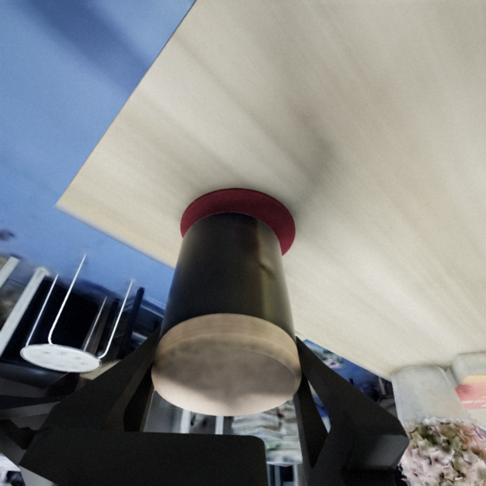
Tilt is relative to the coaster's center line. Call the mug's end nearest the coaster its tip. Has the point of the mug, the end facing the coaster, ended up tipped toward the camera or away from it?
Away from it
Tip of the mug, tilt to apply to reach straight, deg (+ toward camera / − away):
10°
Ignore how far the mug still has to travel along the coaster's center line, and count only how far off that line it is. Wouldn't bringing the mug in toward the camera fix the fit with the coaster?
Yes
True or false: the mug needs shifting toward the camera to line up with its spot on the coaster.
True
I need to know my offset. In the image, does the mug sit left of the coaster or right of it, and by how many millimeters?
Left of it, 5.0 mm
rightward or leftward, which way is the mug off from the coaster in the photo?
leftward
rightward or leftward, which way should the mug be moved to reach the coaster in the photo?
rightward
